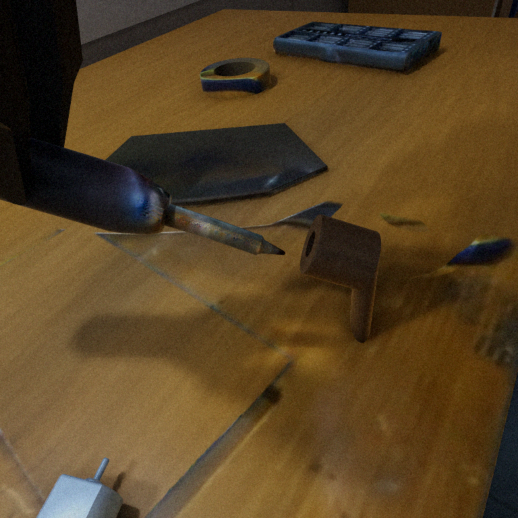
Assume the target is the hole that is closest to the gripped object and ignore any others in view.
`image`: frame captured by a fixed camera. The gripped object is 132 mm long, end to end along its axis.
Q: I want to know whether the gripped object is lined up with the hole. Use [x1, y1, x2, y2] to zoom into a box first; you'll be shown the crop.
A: [220, 190, 370, 340]
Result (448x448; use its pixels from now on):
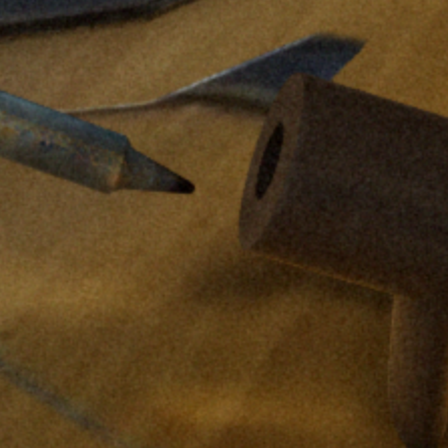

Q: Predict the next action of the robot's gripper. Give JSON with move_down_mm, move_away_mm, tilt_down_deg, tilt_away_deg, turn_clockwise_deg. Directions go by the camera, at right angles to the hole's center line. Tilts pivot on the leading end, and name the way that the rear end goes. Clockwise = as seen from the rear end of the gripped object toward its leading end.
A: {"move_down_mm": -5.5, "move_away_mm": 7.0, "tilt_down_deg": 0, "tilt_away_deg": 0, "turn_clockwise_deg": 0}
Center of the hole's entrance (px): x=269, y=161
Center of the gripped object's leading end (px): x=195, y=189
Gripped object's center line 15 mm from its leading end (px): x=64, y=151
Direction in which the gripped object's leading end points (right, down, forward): [0.95, 0.28, 0.11]
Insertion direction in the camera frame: [0.96, 0.28, 0.10]
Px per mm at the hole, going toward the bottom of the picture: 8.6
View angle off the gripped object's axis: 81°
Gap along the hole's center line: 9 mm
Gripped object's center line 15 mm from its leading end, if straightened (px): x=64, y=151
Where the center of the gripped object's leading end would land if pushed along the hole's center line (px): x=268, y=211
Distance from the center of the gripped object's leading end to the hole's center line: 9 mm
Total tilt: 0°
